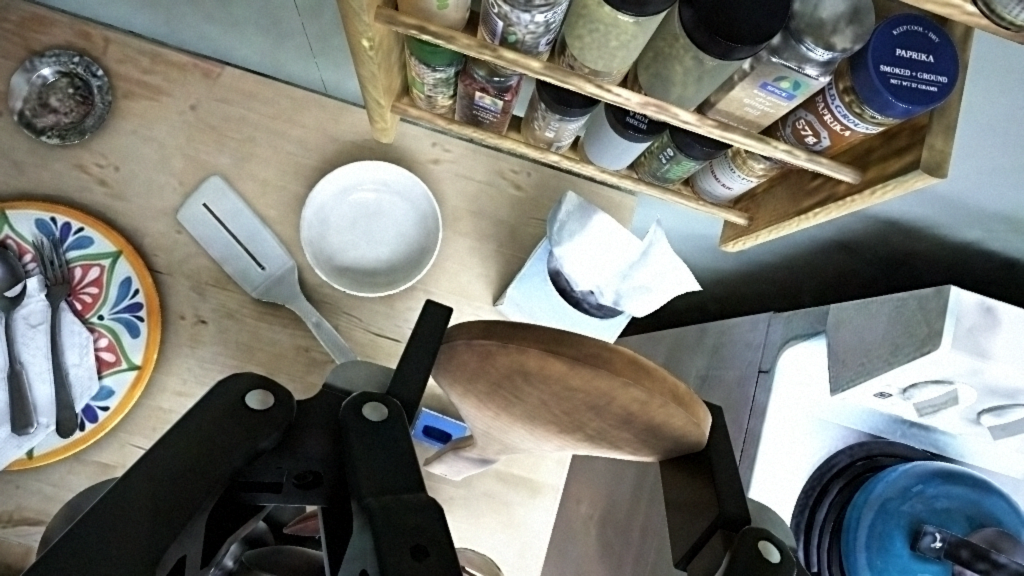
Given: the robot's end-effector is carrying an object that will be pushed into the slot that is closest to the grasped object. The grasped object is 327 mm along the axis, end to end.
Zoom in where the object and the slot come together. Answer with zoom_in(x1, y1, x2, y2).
zoom_in(400, 390, 550, 540)
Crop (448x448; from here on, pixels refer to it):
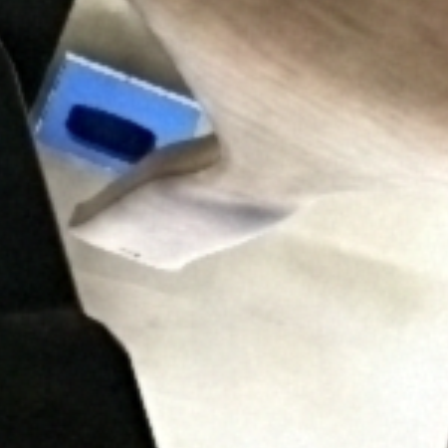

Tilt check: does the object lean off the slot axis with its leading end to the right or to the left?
left

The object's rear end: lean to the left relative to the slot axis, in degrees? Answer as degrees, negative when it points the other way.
-5

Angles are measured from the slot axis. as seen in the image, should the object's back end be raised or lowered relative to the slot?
it should be lowered.

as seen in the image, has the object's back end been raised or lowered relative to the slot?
it's been raised.

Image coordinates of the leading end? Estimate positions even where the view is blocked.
[124, 237]

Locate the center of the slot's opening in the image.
[110, 134]

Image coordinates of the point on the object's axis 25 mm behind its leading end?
[136, 230]

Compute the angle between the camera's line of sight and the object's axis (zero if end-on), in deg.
7

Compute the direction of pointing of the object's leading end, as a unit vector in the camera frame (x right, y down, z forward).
[-0.21, 0.33, 0.92]

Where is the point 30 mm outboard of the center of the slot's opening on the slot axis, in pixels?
[111, 143]

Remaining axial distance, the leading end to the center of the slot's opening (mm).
Hard to tell when looking along the axis: roughly 191 to 259 mm. A side view would help.

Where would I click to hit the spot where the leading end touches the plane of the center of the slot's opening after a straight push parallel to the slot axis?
[108, 133]

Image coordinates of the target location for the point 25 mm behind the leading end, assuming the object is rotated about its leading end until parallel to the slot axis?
[126, 256]
